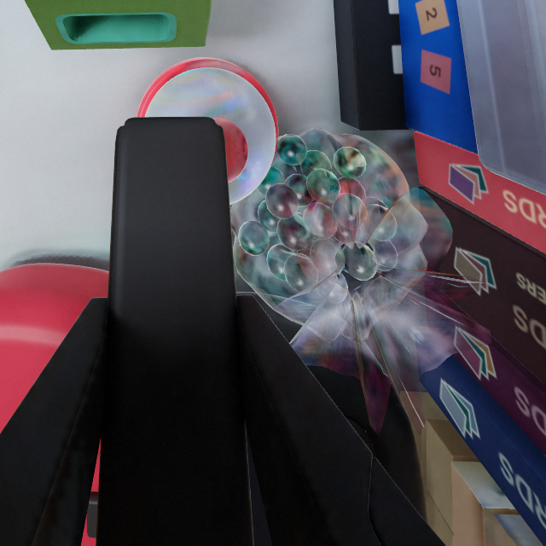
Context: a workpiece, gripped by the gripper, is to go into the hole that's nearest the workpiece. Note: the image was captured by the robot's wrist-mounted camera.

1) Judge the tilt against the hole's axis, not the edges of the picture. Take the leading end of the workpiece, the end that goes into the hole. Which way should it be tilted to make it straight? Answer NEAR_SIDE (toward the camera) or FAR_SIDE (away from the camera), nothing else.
FAR_SIDE
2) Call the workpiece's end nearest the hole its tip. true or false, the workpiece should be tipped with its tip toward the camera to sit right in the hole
false
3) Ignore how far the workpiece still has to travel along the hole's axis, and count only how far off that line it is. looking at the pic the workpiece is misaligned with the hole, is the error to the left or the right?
to the right
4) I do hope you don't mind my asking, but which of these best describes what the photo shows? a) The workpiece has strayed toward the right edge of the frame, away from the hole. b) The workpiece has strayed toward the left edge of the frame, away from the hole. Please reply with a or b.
a
